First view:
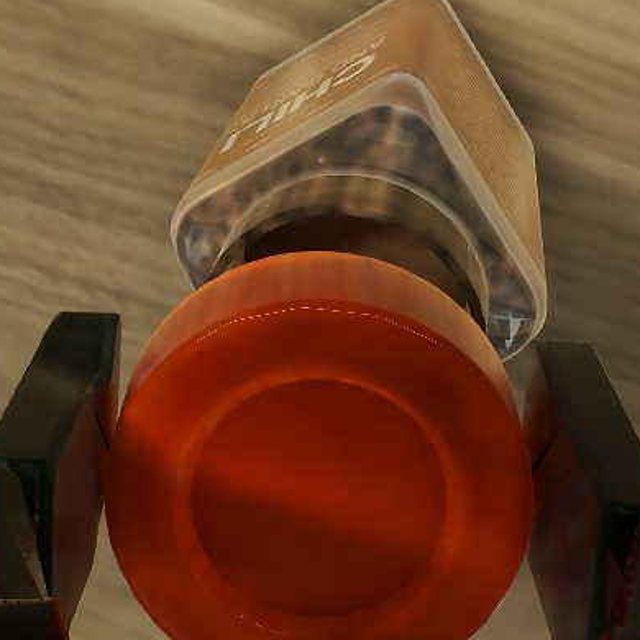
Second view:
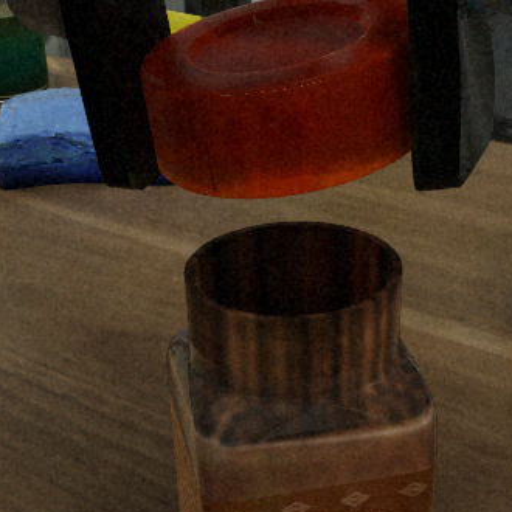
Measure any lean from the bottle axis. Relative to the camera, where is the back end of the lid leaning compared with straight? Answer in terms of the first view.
Toward the camera
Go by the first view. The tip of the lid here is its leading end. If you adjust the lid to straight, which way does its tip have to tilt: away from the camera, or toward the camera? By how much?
Toward the camera, 6 degrees
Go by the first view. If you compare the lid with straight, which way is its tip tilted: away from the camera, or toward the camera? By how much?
Away from the camera, 6 degrees
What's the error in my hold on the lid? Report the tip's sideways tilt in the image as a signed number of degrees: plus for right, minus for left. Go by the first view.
-5°
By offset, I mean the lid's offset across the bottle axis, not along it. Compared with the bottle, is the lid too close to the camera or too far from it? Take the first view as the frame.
Too far
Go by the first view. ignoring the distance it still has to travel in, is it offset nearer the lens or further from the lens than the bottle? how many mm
further from the lens, 2 mm
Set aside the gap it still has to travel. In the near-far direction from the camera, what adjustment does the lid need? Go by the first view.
Move it nearer the camera.
